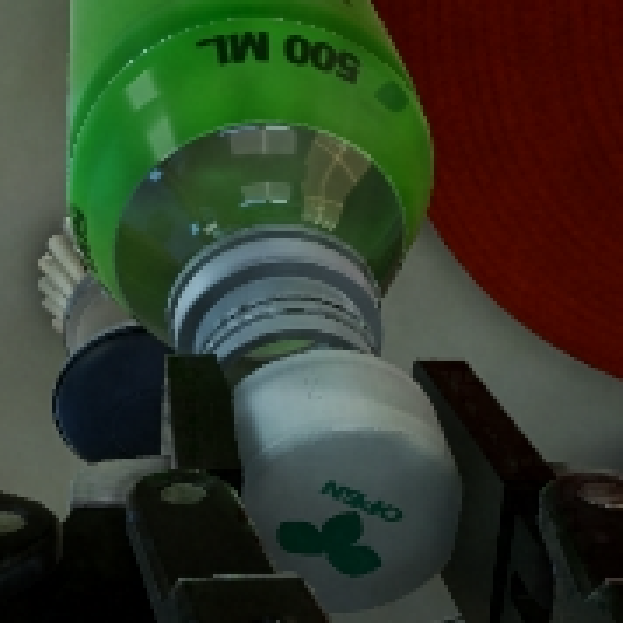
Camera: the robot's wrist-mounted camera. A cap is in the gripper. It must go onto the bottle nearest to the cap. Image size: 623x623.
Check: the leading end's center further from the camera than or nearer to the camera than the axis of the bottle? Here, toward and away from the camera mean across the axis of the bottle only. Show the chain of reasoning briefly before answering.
Leading end at (320, 440), bottle at (291, 399)
Gap along the axis ≈ 12.5 mm
Pushed straight on, it lands at (306, 378)
Its miss has a component of 17.2 px nearer to the camera
Scale that way ≈ 5.39 px/mm
Offset = 17.2 / 5.39 = 3.2 mm
Final answer: nearer
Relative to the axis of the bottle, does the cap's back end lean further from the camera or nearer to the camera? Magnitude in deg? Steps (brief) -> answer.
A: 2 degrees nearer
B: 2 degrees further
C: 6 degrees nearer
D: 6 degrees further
If it were straight, the cap would be seen about 44° from end-on
It's seen about 38° from end-on
Its back end leans 44 - 38 = 6° nearer to the camera, so its leading end points further from the camera
Final answer: C
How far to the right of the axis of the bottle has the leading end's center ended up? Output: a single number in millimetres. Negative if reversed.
2.7
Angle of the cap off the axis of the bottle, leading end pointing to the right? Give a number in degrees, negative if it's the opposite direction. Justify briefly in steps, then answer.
Leading end at (320, 440)
10 mm back along its center line: (333, 488)
If it were straight, that would be at (332, 495)
The difference has a component of 2.1 px to the right
At about 8.18 px/mm, that's 2.1 / 8.18 = 0.3 mm
Its back end leans asin(0.3 / 10) = 2° that way, so its leading end points to the left
Final answer: -2
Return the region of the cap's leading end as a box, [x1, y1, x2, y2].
[206, 343, 435, 528]
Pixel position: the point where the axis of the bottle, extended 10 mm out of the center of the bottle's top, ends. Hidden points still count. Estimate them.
(301, 448)
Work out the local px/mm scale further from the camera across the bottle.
5.3
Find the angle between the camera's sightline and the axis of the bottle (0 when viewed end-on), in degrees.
42
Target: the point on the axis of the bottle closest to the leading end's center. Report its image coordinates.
(303, 461)
